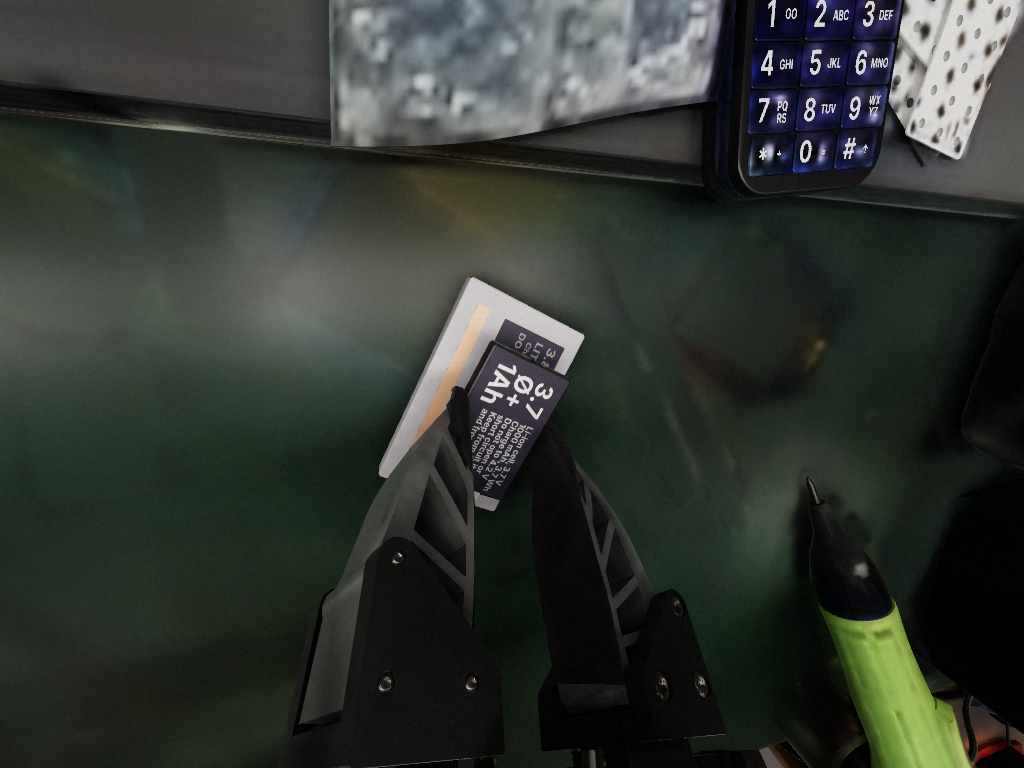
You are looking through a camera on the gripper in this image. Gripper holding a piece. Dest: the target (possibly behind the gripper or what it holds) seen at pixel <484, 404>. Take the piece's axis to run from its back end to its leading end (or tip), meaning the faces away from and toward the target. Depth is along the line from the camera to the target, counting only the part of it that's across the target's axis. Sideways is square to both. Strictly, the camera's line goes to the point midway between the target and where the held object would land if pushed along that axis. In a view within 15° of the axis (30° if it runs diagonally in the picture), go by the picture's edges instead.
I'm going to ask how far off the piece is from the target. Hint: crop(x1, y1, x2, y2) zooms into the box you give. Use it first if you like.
crop(210, 140, 690, 620)
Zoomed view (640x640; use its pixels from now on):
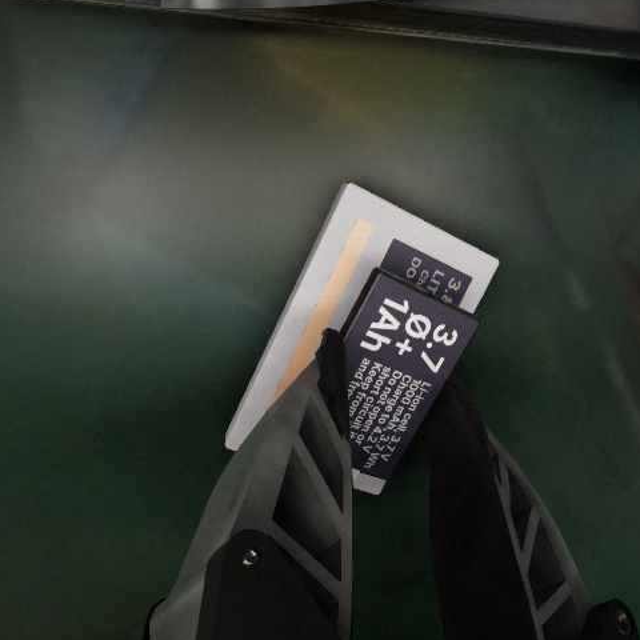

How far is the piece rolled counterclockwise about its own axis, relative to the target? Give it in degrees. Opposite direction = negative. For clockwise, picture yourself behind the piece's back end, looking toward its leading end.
-1.4

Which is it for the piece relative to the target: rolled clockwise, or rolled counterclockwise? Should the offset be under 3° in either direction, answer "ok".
ok
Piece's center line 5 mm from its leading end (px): (384, 385)
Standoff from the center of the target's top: 19.1 mm
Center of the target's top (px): (365, 353)
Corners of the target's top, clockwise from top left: (348, 179), (503, 260), (379, 498), (222, 449)
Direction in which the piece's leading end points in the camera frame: [-0.33, -0.35, 0.88]
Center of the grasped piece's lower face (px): (379, 376)
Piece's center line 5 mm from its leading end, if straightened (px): (383, 383)
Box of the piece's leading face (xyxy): [279, 264, 475, 472]

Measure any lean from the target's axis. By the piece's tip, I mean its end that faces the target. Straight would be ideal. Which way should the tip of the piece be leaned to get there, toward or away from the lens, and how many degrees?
Away from the lens, 6.9°

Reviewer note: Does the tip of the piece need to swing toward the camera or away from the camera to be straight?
The tip needs to swing 6.9° away from the camera.
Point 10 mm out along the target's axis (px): (372, 364)
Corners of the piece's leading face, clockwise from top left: (374, 264), (475, 314), (383, 472), (279, 441)

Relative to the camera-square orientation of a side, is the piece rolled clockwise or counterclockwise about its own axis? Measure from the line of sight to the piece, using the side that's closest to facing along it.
Counterclockwise
